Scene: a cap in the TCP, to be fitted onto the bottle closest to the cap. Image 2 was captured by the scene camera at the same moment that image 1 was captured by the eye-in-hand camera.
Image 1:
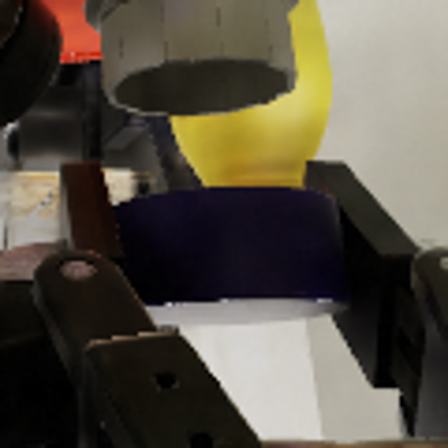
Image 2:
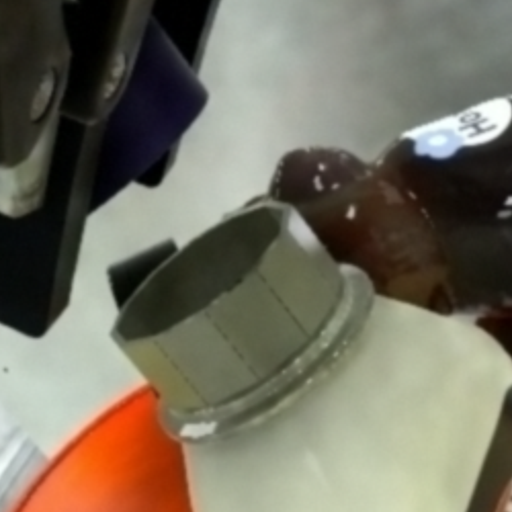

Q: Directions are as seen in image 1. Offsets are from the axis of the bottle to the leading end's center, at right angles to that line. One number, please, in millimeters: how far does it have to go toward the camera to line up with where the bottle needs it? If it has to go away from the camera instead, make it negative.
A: +2.0 mm

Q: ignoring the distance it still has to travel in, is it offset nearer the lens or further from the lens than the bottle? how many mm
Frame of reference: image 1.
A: further from the lens, 2.0 mm

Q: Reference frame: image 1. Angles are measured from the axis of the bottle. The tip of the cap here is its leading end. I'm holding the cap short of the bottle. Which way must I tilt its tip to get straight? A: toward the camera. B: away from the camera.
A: A
